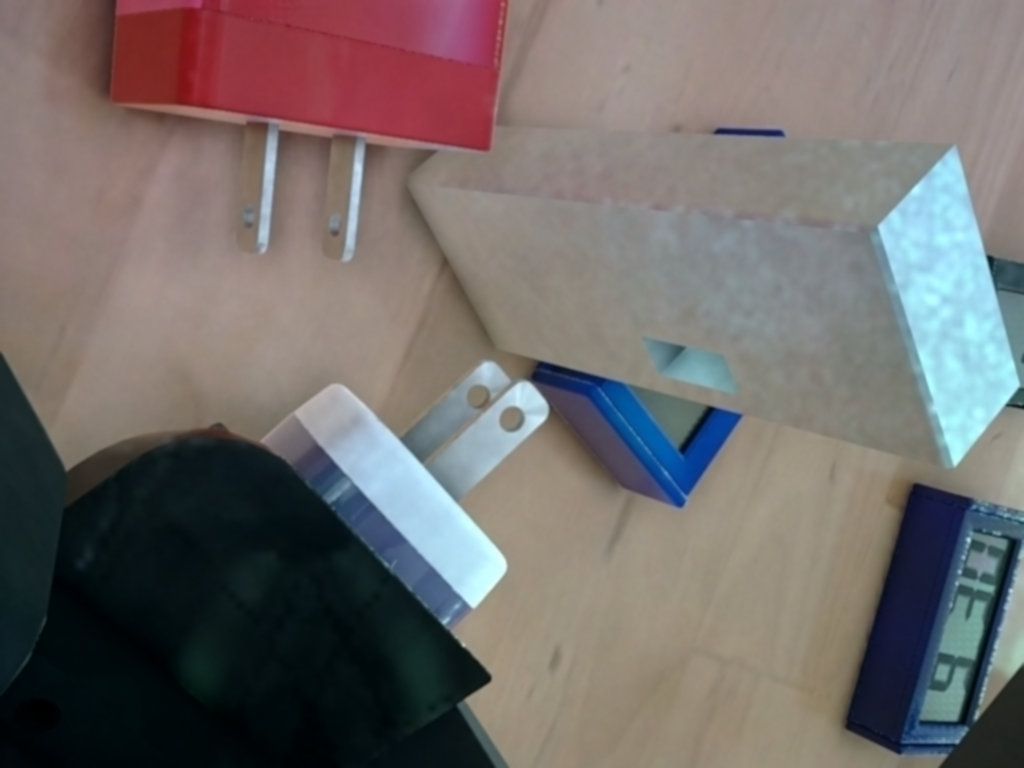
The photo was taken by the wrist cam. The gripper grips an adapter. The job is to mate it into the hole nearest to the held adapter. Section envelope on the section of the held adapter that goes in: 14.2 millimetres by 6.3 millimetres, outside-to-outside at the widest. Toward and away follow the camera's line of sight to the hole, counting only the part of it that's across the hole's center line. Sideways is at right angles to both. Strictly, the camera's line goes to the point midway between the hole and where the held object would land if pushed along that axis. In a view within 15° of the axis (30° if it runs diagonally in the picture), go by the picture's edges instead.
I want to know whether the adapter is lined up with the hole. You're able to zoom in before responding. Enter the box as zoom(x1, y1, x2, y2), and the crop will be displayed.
zoom(300, 130, 880, 710)
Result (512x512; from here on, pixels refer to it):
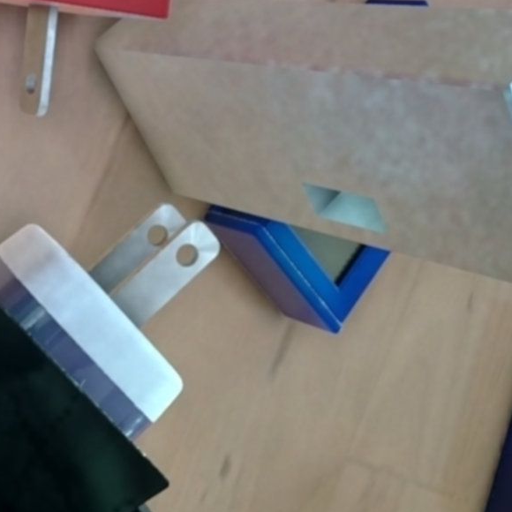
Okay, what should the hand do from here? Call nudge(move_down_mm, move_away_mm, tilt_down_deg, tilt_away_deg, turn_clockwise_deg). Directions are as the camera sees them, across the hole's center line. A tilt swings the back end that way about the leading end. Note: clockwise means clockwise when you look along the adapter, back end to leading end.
nudge(14.0, 0.3, 2, -16, 11)
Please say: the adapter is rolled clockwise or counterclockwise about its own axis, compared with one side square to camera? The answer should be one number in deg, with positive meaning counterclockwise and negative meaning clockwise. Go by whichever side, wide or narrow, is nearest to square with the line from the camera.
-23
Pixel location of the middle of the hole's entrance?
x=344, y=207
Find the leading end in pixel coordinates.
x=194, y=221
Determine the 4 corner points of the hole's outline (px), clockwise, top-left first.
x=301, y=182, x=373, y=198, x=388, y=234, x=317, y=216
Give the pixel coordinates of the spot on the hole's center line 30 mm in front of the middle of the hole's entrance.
x=212, y=343
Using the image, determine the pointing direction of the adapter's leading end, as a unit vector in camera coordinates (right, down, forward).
[0.73, -0.67, 0.12]
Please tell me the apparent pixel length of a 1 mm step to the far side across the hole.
3.3
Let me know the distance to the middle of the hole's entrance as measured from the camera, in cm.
16.4 cm
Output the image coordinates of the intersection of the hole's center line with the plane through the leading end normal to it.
x=262, y=291
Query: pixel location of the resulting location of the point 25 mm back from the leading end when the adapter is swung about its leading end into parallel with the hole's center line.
x=70, y=339
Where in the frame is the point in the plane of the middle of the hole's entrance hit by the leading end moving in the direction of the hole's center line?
x=278, y=141
